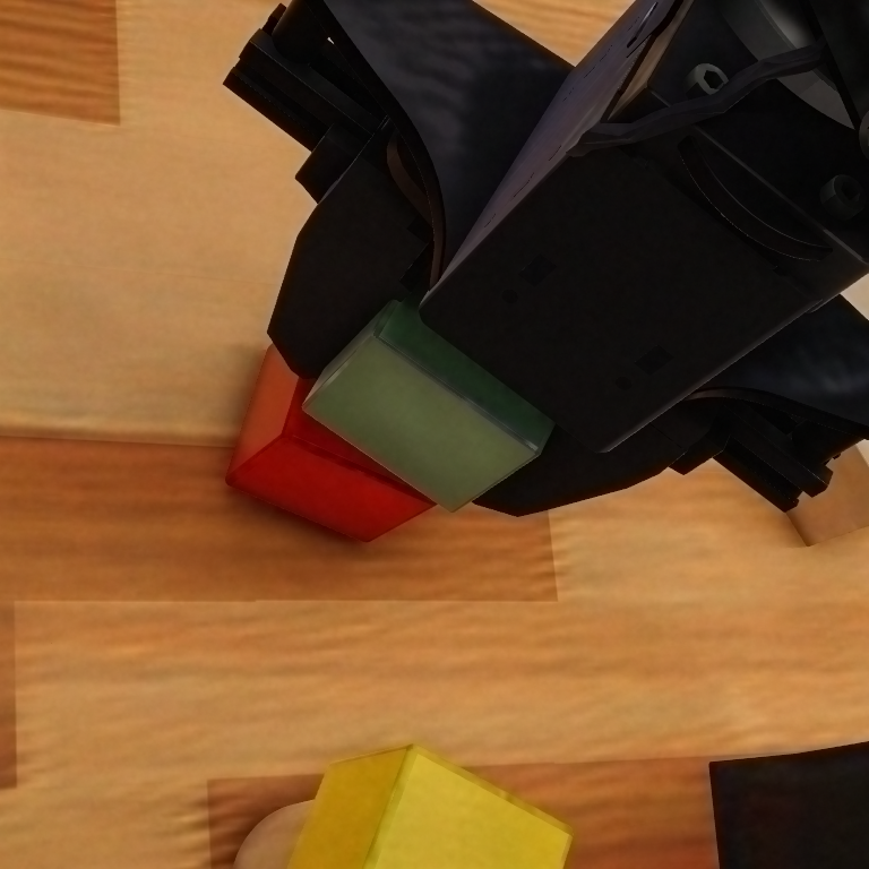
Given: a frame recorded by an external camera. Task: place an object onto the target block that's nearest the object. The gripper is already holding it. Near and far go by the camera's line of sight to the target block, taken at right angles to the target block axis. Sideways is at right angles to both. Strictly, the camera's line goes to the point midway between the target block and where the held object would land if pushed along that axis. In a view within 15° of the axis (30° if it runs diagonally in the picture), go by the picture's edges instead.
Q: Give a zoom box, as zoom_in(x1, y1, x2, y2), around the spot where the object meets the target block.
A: zoom_in(170, 110, 670, 610)
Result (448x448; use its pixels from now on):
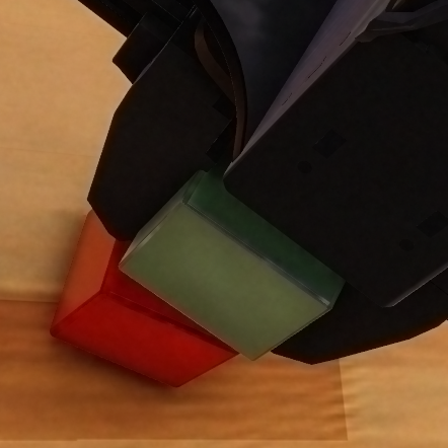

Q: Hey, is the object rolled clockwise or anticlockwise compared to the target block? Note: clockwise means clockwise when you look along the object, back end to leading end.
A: clockwise

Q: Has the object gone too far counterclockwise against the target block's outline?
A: No

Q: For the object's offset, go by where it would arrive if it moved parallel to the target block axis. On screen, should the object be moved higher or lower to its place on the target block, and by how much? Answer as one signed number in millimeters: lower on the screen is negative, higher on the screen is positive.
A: +2.5 mm

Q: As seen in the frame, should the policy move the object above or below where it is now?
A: Above

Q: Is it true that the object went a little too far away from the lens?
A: No

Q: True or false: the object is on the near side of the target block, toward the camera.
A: True

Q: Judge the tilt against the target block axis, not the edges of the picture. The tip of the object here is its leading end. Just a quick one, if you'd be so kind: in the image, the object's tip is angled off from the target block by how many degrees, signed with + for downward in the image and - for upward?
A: +4°

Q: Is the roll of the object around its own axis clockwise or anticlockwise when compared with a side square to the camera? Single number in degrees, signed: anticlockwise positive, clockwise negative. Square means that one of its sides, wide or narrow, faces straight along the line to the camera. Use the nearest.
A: 16

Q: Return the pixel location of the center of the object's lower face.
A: (220, 253)

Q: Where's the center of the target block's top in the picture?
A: (192, 256)

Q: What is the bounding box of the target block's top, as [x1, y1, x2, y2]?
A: [100, 158, 277, 355]

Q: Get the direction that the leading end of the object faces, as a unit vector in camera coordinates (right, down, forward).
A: [-0.43, 0.34, 0.84]

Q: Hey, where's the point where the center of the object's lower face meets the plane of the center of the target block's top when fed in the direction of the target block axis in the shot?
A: (174, 285)
